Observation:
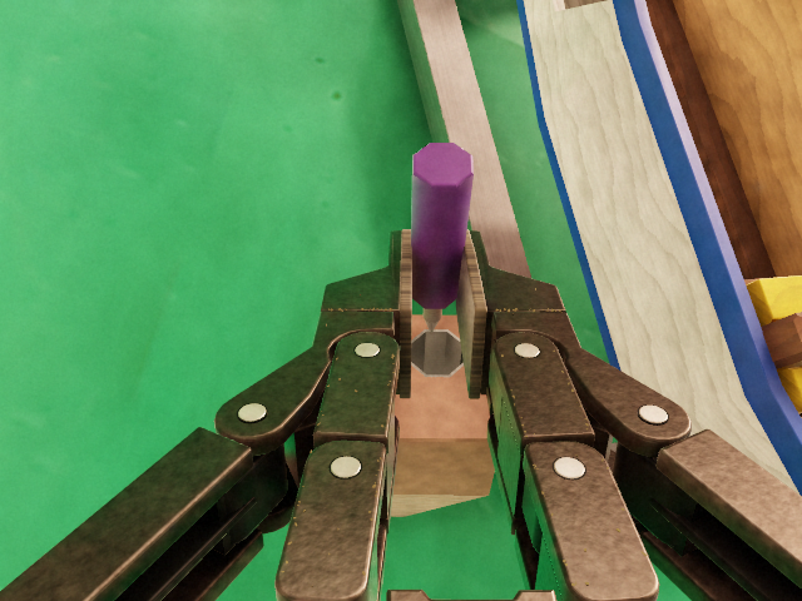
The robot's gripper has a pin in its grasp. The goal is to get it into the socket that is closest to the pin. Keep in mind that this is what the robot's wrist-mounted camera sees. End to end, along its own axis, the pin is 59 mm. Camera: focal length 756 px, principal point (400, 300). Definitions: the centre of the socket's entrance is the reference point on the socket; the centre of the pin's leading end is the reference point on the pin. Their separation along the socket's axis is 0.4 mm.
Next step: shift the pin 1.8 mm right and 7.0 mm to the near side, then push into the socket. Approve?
No. Swing the pin's back end 5° to the far side, pivoting on its leading end. Then make that move, and guide it straight in.
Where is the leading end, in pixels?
(431, 327)
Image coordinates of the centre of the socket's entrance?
(437, 352)
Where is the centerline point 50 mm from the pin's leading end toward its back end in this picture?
(440, 195)
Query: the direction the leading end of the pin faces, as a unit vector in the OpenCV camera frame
[0.00, 0.54, 0.84]
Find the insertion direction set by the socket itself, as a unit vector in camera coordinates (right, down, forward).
[-0.01, 0.61, 0.79]
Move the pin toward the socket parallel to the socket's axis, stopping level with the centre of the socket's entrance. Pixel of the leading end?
(431, 328)
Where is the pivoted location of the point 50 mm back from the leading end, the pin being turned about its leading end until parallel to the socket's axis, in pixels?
(441, 178)
